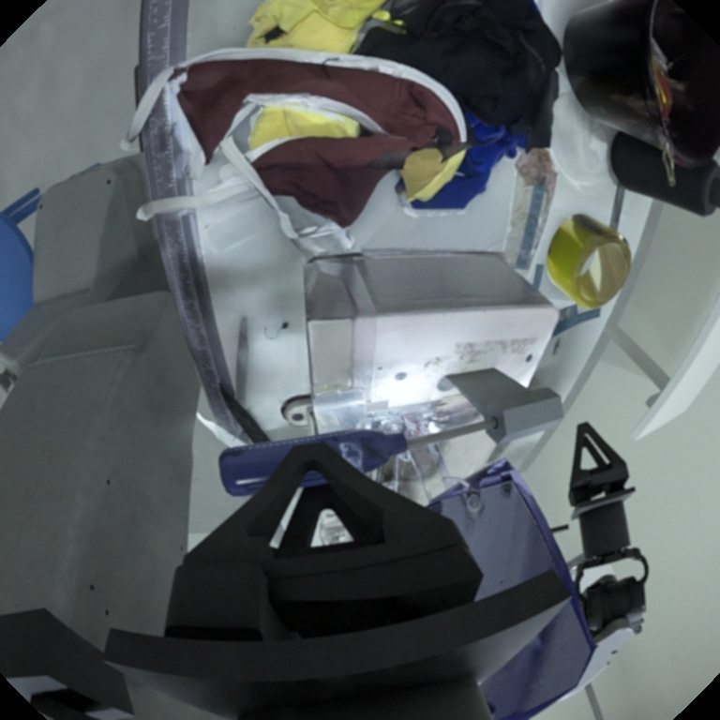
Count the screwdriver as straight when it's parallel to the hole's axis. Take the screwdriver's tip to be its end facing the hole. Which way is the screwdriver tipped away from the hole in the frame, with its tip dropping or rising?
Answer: rising

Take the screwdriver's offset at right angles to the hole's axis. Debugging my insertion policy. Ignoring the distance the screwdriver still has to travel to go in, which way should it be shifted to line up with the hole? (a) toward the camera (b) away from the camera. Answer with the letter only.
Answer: b

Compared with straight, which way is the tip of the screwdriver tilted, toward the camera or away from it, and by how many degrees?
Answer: Away from the camera, 2°

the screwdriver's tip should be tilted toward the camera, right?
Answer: yes
